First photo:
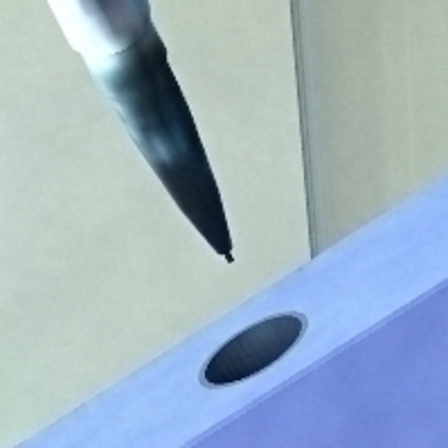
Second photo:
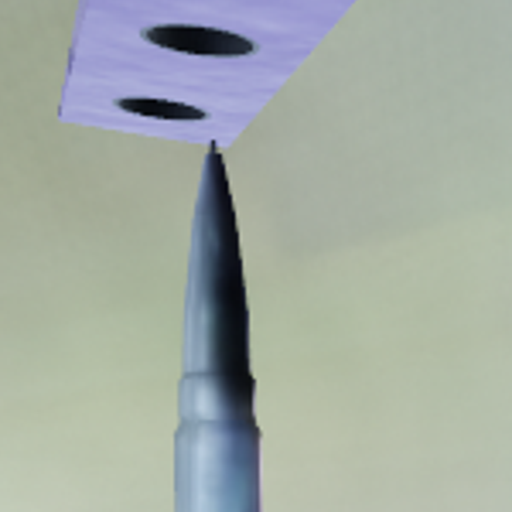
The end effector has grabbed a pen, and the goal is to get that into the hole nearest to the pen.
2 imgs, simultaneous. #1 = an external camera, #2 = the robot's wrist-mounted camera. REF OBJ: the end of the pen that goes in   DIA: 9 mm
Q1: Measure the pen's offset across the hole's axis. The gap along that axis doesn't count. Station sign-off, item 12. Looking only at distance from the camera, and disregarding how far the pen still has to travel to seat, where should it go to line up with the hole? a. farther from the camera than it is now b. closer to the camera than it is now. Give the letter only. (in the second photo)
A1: a
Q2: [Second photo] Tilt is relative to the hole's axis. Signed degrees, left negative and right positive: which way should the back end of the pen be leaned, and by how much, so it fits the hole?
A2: -11°
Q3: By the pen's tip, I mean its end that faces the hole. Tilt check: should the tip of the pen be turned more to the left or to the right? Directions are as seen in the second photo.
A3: right
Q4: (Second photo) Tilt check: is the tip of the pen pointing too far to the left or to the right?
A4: left
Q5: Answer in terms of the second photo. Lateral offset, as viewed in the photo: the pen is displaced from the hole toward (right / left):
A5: Right
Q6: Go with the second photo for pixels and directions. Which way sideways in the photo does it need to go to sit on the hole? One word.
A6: left
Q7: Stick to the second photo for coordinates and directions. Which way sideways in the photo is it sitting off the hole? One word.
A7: right
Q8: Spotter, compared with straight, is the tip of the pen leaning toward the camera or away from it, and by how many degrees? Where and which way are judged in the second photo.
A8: Away from the camera, 3°
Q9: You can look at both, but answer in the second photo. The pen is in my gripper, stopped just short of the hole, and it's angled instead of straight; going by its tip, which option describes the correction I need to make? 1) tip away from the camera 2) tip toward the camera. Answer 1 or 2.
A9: 2
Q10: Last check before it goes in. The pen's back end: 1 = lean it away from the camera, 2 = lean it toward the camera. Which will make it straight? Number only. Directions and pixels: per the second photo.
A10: 1
